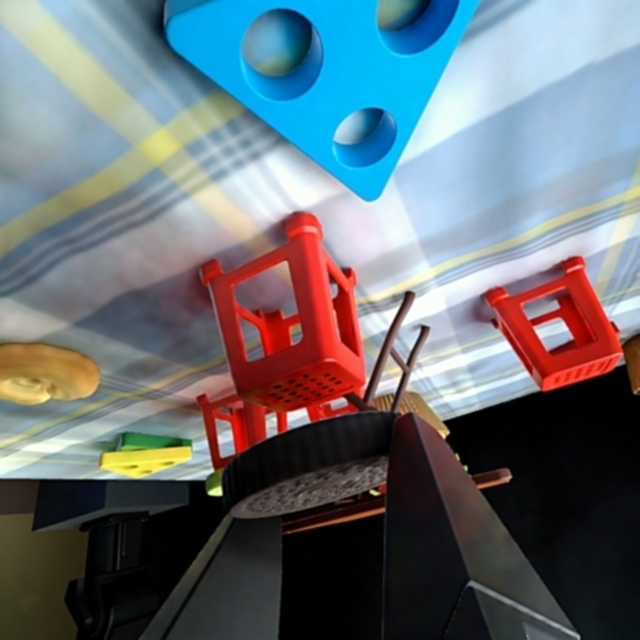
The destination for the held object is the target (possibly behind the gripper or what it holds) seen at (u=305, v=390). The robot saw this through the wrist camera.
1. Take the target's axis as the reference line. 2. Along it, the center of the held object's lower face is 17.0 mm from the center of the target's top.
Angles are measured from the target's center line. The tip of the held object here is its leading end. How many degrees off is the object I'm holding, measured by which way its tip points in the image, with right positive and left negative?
-3°
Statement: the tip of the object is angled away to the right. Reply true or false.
false
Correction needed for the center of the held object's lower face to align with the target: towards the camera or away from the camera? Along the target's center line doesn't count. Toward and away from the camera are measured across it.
Away
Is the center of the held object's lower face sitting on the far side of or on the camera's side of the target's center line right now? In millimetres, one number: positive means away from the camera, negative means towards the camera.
-6.0
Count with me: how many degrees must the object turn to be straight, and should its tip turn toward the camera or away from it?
4 degrees, toward the camera.
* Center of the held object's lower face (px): [320, 450]
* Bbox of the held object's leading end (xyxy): [221, 408, 413, 482]
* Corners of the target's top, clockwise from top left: [229, 396], [333, 356], [371, 386], [286, 415]
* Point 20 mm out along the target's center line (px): [320, 468]
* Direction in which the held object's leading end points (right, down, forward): [-0.25, -0.80, 0.54]
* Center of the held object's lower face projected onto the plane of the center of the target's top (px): [307, 382]
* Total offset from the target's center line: 6.0 mm
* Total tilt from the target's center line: 5 deg
